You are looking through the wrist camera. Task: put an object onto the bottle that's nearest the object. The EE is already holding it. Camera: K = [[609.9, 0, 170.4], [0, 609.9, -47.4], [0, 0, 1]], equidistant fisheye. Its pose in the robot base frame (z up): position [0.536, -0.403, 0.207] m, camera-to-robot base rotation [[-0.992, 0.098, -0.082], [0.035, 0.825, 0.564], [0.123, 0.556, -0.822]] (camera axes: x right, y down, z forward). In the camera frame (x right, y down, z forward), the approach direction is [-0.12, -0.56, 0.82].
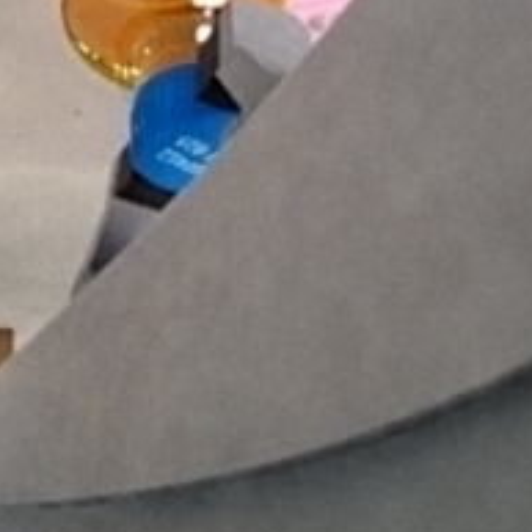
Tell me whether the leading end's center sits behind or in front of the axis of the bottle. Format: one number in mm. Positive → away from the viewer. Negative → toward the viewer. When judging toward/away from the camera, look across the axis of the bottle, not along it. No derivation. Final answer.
0.2

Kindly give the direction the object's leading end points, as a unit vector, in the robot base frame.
[-0.11, -0.01, -0.99]

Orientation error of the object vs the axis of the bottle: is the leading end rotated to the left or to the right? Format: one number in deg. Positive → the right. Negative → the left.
6

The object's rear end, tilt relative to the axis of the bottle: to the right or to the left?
Left

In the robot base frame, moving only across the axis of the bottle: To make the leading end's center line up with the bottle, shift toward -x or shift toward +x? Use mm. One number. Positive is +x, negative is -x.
0.3

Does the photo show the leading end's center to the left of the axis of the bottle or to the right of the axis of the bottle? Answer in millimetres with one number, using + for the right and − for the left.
0.3

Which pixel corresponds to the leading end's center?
x=197, y=105

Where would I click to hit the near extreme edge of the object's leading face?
x=188, y=60

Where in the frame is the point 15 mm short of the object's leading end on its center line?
x=200, y=163

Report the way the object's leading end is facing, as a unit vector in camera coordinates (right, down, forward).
[-0.01, -0.57, 0.82]

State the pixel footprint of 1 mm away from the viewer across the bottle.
3.1

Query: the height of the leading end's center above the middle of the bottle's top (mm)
4.4 mm

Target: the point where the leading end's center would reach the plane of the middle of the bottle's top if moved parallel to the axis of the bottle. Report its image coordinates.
x=194, y=91
